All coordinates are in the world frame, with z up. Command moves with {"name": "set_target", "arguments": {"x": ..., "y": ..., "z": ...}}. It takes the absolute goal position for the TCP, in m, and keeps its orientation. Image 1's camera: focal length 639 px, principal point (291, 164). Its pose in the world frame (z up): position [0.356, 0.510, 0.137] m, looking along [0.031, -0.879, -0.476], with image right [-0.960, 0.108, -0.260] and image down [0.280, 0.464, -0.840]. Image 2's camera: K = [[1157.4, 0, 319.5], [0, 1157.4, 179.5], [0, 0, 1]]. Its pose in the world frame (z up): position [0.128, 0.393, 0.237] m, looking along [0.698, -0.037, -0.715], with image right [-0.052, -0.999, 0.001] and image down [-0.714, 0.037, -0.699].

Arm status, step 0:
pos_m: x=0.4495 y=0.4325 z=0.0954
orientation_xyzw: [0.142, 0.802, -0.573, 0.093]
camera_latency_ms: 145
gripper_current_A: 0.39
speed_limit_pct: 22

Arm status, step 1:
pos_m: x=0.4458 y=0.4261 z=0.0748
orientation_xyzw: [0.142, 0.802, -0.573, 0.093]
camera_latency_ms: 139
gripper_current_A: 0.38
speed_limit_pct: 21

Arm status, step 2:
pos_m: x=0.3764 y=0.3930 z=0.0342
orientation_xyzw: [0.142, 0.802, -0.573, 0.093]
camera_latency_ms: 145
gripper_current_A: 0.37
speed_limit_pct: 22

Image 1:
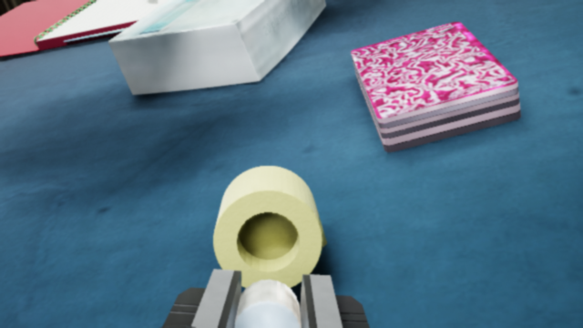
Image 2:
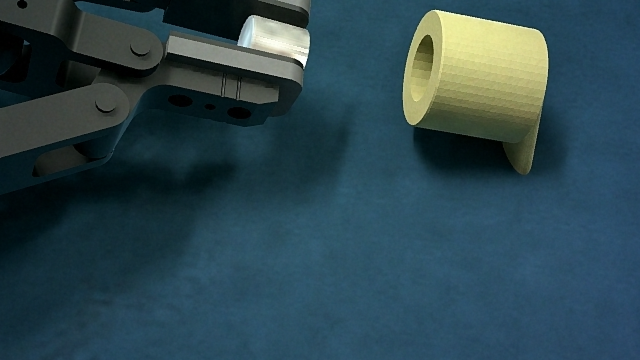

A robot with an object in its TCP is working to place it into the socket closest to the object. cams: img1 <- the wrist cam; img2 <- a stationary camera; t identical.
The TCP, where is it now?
x=0.3764 y=0.3930 z=0.0342
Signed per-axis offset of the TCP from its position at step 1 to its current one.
x=-0.0694 y=-0.0331 z=-0.0406
